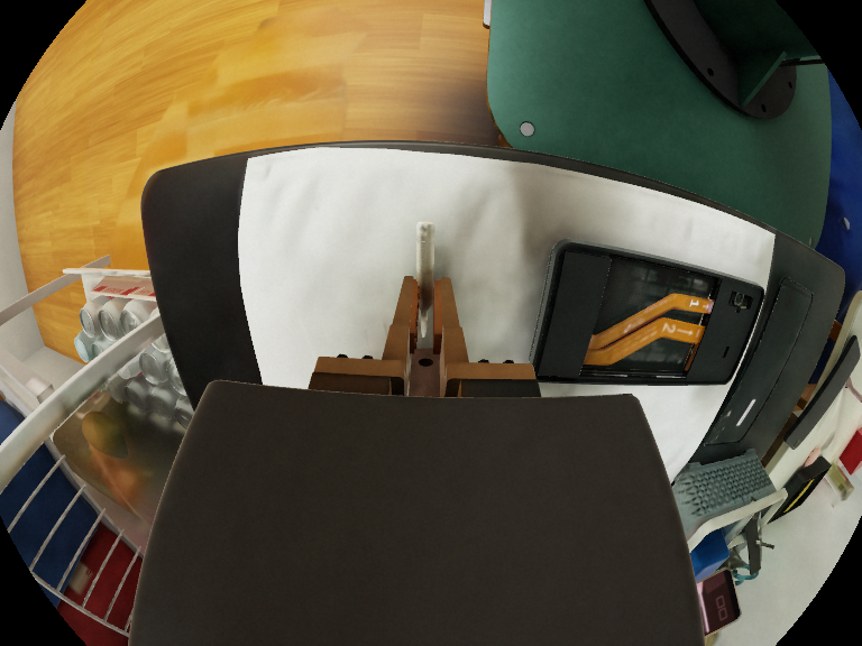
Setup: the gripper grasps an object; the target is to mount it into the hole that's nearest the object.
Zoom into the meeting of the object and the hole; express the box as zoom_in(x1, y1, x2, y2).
zoom_in(360, 270, 480, 390)
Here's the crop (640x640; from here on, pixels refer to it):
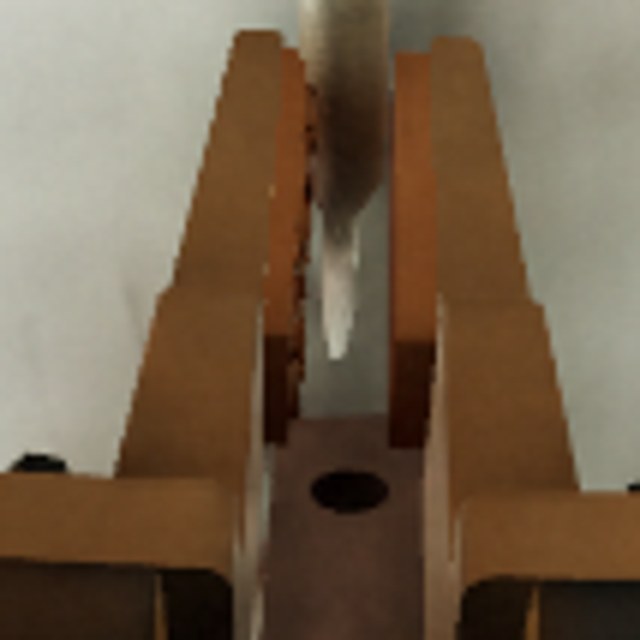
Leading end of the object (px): (337, 355)
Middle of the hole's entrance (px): (348, 491)
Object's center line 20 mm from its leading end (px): (340, 167)
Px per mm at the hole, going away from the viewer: 8.8
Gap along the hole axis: 9 mm
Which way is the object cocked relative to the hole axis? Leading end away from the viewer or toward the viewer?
Toward
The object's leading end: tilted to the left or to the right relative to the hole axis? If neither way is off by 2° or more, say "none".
Left
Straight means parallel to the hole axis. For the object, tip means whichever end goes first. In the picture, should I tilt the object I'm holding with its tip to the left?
No
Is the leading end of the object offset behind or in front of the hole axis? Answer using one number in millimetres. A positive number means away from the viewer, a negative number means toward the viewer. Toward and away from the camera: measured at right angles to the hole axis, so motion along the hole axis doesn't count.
9
